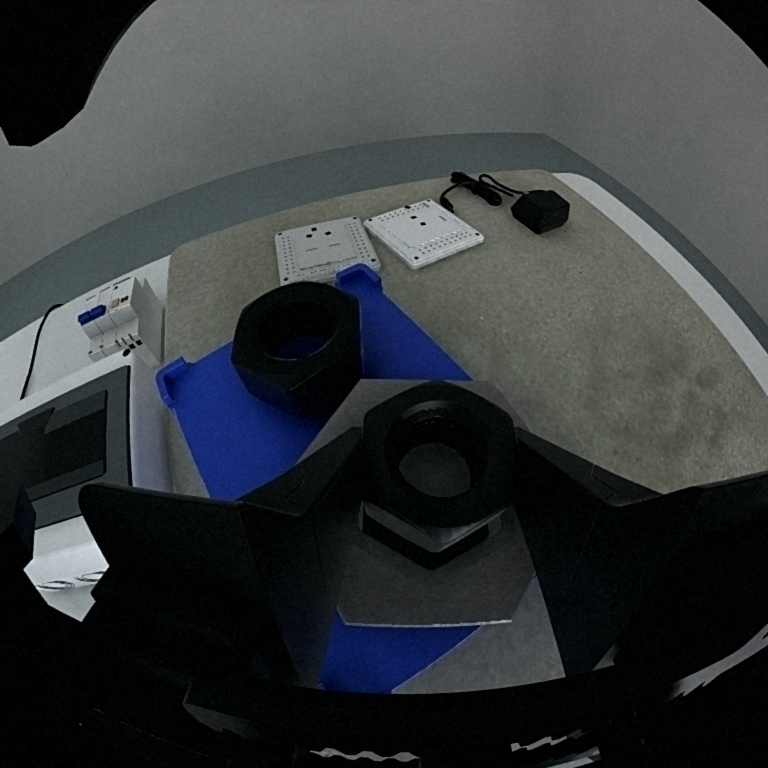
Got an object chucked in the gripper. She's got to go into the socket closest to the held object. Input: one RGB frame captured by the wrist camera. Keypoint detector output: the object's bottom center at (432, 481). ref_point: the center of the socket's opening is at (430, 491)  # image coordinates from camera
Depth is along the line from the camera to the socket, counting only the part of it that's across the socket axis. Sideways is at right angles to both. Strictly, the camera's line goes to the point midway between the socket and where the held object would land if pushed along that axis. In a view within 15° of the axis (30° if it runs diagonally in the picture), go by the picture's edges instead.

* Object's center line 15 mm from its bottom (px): (437, 465)
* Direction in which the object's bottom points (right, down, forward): [0.02, 0.53, 0.85]
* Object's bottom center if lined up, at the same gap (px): (430, 491)
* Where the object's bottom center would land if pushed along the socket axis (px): (432, 481)
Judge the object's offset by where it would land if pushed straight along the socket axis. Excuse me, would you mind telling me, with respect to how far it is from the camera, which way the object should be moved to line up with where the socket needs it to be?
Nearer the camera
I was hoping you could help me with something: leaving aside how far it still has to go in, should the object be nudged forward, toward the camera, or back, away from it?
forward
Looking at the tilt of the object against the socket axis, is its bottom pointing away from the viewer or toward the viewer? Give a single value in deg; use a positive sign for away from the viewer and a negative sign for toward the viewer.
1
